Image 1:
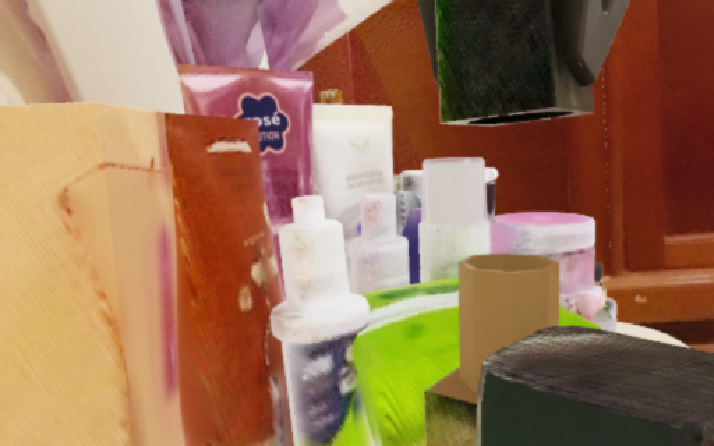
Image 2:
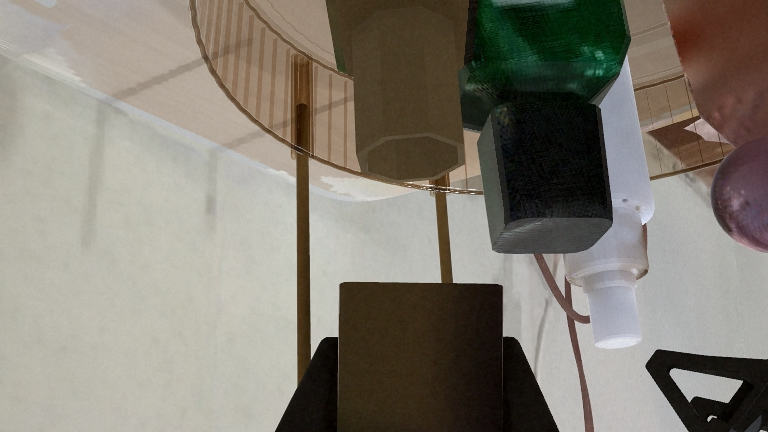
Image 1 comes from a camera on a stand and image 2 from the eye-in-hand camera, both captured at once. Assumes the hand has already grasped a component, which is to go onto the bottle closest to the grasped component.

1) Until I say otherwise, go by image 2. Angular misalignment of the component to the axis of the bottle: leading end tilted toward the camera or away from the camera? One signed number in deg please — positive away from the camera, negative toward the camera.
+1

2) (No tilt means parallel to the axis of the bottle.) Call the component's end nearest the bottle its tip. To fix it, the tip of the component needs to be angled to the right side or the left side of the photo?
It needs to be angled to the left side.

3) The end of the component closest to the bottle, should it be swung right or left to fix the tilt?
It should be swung left.

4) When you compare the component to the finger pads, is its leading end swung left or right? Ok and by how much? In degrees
0 degrees

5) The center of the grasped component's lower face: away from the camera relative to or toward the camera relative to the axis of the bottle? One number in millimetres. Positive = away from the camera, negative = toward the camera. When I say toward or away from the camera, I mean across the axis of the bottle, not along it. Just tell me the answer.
-7.3

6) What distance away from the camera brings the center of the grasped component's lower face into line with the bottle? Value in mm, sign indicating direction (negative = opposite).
+7.3

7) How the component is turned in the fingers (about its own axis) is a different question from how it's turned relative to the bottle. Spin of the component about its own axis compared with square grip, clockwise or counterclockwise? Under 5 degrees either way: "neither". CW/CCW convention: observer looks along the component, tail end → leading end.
neither
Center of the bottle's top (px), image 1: [507, 262]
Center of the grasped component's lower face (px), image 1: [518, 118]
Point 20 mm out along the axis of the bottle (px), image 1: [507, 179]
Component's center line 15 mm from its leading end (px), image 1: [515, 55]
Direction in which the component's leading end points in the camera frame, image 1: [0.08, 0.99, 0.08]
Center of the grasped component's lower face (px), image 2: [420, 310]
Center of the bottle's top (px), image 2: [411, 159]
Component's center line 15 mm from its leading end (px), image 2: [419, 392]
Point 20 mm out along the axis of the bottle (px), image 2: [417, 250]
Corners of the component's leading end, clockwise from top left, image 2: [337, 281], [504, 283], [489, 334], [350, 332]
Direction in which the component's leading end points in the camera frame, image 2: [0.02, -0.92, 0.40]
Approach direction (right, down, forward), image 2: [-0.04, -0.92, 0.38]
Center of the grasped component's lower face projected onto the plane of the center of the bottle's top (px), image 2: [409, 142]
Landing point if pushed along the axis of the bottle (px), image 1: [518, 256]

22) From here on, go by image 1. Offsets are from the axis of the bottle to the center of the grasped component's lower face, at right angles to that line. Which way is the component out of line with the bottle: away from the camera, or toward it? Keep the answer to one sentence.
It is out of line away from the camera.

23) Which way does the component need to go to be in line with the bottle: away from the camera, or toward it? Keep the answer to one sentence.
It needs to go toward the camera.

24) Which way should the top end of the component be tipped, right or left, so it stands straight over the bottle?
It should be tipped right.

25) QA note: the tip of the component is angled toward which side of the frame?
Right
